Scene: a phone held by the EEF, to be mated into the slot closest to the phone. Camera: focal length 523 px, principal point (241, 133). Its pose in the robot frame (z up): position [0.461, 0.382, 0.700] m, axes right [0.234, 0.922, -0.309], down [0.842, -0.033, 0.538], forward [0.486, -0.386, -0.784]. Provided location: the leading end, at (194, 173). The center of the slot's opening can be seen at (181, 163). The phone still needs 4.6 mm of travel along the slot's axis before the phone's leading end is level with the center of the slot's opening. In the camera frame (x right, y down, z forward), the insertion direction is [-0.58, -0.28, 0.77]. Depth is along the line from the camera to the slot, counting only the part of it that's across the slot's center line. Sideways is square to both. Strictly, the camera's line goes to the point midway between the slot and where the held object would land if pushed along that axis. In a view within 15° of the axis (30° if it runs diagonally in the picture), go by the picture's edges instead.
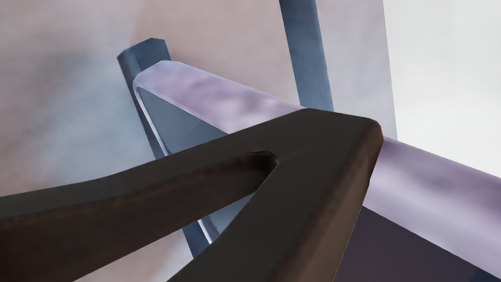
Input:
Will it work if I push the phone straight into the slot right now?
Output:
Not yet. Swing the phone's tail end 4.6° away from the viewer, pivoting on its leading end. Roll it 4.9° clockwise, as seen from its tail end. Shift the phone 2.6 mm toward the viewer. Then guide it straight in.

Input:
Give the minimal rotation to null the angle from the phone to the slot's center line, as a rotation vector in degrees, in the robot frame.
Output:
[-4, 2, -3]

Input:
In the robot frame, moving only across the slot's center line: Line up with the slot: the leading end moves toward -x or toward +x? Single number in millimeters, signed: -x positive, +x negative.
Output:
2.4

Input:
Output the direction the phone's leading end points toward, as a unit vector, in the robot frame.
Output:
[0.06, -0.78, -0.62]

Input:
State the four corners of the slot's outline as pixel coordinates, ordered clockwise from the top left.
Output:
(115, 53), (162, 32), (232, 246), (197, 270)

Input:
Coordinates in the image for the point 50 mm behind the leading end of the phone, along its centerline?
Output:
(292, 245)

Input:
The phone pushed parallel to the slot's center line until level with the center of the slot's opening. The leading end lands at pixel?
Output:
(186, 168)
